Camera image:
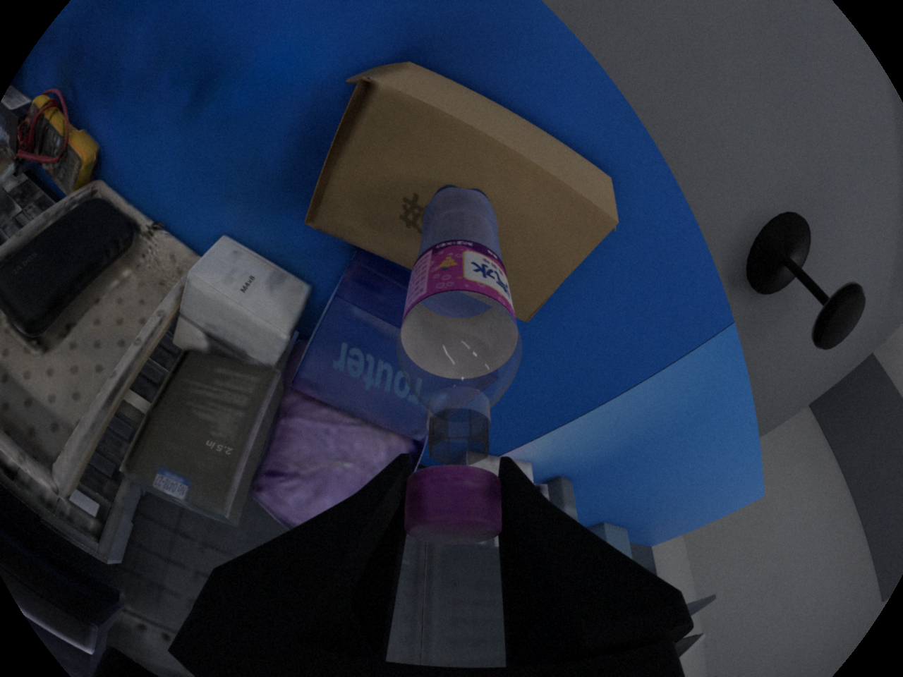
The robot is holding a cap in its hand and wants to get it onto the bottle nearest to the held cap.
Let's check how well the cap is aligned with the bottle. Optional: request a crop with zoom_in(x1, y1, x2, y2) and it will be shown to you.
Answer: zoom_in(360, 330, 580, 550)
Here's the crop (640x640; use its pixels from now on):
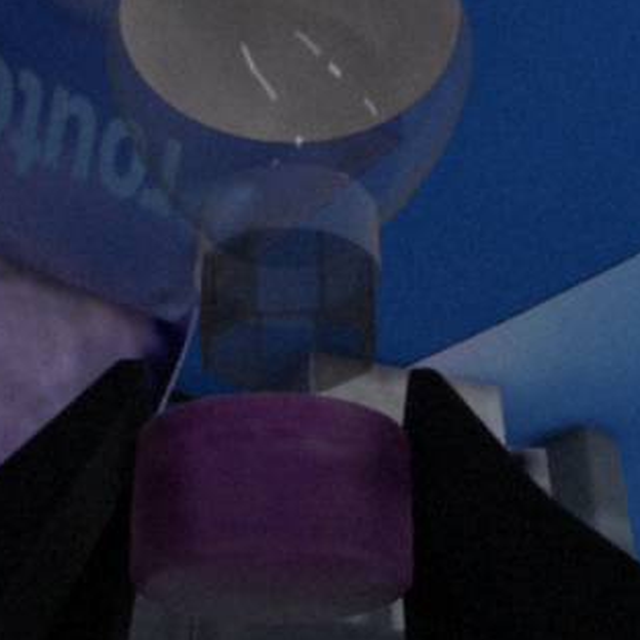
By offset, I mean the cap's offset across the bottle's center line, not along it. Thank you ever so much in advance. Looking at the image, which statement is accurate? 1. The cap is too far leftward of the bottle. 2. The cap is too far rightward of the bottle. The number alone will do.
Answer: 1
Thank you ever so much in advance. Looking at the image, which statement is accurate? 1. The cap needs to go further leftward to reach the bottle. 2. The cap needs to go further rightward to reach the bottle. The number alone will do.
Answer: 2
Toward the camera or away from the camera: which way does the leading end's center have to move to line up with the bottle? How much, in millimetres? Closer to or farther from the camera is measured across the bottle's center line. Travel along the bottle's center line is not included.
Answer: Away, 15 mm
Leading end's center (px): [272, 449]
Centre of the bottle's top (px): [287, 355]
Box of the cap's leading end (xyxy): [135, 389, 410, 497]
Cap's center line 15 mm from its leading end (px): [271, 577]
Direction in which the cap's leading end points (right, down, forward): [0.02, -0.68, 0.73]
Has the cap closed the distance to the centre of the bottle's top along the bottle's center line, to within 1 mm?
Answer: No
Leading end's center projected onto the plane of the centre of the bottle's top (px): [275, 297]
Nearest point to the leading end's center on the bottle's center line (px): [286, 495]
